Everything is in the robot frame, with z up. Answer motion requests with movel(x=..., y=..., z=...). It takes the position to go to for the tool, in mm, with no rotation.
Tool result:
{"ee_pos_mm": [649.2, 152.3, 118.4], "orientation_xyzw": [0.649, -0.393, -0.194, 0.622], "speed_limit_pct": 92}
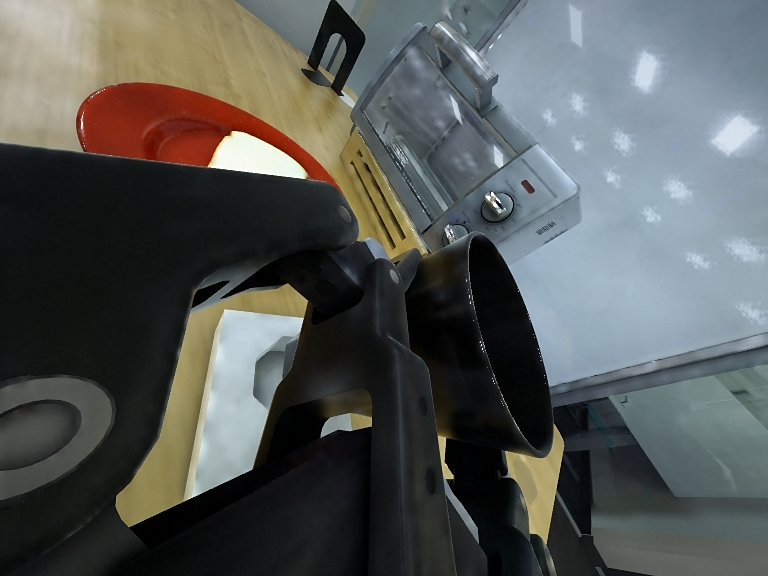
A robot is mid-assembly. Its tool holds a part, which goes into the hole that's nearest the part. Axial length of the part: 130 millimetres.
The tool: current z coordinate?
118.4

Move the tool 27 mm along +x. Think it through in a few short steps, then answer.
Now at [649.2, 152.3, 118.4]
Move by [27.0, 0.0, 0.0]
x: 649.2 + 27.0 = 676.2
y: 152.3 + 0.0 = 152.3
z: 118.4 + 0.0 = 118.4
So: movel(x=676.2, y=152.3, z=118.4)
